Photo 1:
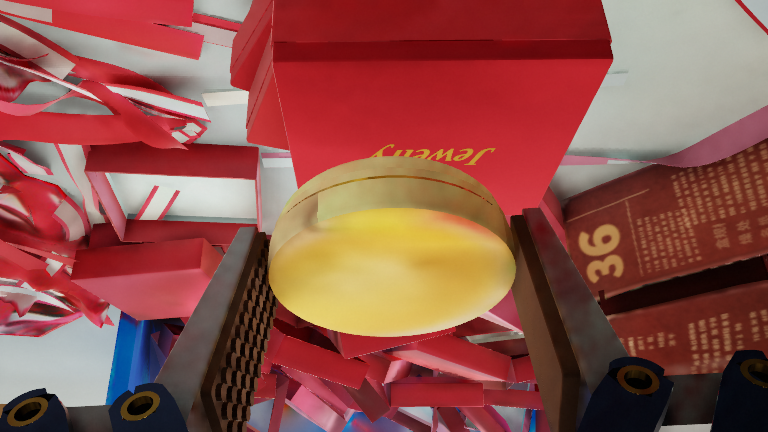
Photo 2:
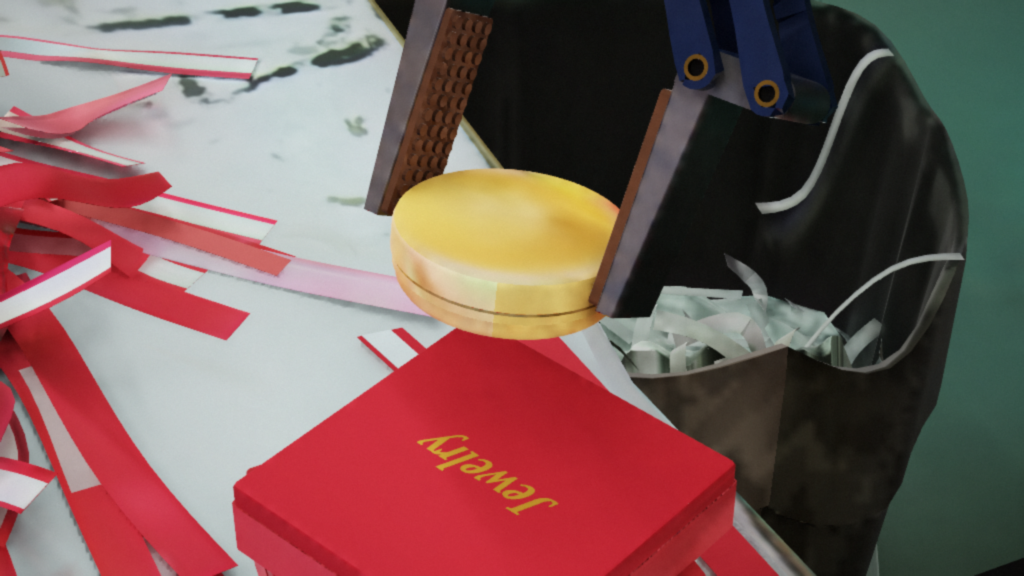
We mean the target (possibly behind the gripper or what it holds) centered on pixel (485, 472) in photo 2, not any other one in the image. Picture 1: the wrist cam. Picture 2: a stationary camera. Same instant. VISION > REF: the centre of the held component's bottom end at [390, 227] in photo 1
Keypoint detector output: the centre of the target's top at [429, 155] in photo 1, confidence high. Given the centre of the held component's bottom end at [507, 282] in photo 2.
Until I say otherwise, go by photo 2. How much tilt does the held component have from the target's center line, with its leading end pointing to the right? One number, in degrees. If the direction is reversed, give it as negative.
-6
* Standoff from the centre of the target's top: 37.7 mm
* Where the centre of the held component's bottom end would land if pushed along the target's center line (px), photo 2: [507, 396]
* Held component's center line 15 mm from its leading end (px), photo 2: [513, 229]
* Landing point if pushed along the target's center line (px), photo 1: [385, 108]
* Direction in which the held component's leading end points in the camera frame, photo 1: [-0.02, -0.80, 0.60]
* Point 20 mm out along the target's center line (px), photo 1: [434, 210]
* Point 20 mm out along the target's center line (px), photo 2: [485, 412]
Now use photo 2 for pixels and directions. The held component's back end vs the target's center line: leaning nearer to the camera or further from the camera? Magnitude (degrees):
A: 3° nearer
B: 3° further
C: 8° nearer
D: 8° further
D
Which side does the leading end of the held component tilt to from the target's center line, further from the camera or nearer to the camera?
Nearer
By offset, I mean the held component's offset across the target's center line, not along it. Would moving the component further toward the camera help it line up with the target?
Yes
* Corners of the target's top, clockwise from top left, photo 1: [269, 62], [617, 58], [534, 216], [303, 220]
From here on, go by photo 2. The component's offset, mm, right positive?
5.7 mm
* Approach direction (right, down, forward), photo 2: [0.00, 0.79, 0.62]
